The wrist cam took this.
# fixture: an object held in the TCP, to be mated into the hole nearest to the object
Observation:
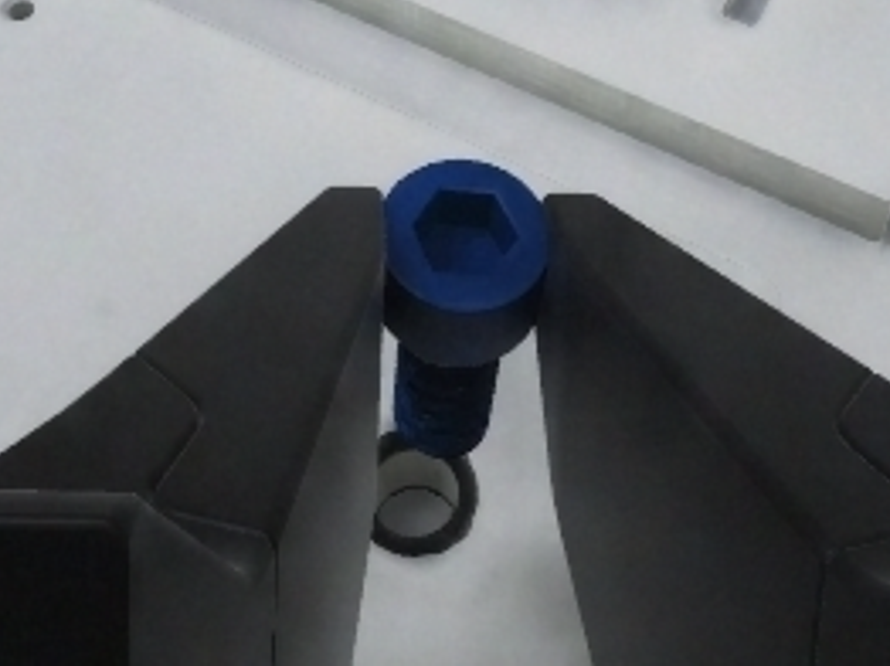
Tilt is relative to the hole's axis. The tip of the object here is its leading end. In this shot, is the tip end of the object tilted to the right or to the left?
It's tilted to the left.
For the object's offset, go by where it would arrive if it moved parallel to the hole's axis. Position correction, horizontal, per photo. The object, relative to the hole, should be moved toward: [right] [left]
Left
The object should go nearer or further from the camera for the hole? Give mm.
Further, 4.9 mm.
